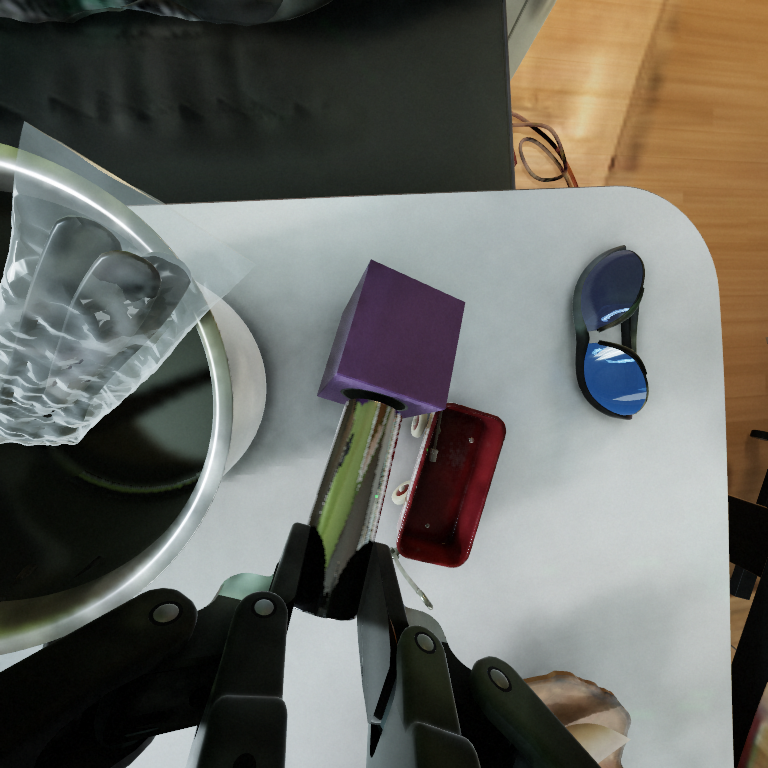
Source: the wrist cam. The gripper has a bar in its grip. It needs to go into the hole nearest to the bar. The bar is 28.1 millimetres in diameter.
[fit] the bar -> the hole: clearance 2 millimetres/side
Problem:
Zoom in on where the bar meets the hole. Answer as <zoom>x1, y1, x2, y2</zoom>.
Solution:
<zoom>170, 340, 570, 740</zoom>
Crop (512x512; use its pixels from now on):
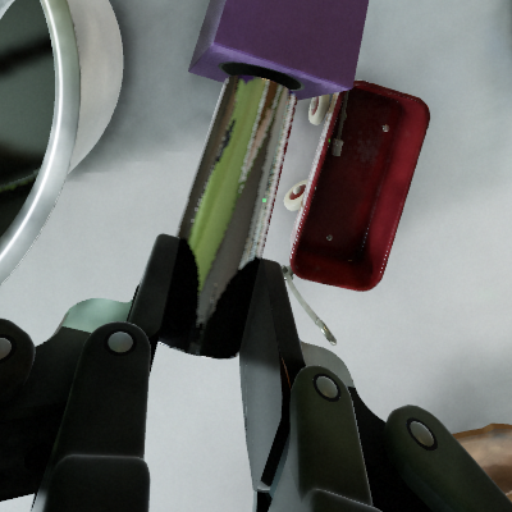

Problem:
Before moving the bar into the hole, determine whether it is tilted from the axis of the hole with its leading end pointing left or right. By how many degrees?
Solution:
Right, 1°

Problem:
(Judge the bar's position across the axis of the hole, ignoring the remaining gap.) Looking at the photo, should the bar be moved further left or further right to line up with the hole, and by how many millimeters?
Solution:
Further left, 1.2 mm

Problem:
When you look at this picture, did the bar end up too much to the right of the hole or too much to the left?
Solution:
right

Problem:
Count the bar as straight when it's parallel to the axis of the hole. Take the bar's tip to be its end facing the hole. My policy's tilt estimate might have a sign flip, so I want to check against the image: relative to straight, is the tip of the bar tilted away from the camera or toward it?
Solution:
The tip is tilted away from the camera.

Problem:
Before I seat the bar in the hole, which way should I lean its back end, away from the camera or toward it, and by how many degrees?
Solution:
Away from the camera, by 10 degrees.

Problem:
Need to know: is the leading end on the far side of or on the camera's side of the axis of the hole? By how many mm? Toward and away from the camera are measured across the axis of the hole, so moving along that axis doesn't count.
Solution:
Unclear from this view: somewhere between 8.0 mm to the camera's side and 2.0 mm to the far side. A closer look or another angle would help.

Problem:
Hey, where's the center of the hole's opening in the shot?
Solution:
(261, 77)

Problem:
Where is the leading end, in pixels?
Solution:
(260, 91)

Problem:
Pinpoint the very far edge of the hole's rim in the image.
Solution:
(259, 85)

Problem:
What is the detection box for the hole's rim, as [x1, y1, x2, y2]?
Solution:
[221, 63, 301, 89]

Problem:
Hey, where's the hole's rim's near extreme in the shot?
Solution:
(263, 67)

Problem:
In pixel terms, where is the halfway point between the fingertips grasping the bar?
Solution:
(210, 277)

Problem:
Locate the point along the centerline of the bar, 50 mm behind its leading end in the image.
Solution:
(221, 235)

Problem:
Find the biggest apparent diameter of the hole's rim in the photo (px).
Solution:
82 px

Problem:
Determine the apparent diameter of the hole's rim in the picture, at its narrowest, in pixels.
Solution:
18 px

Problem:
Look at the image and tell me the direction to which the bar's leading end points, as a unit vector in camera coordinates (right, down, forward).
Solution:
[0.24, -0.87, 0.43]

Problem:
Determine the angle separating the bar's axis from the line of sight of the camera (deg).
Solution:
70°

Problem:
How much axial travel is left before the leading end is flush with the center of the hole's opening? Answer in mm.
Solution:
6.7 mm

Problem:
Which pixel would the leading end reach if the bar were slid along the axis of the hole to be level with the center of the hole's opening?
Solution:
(265, 74)
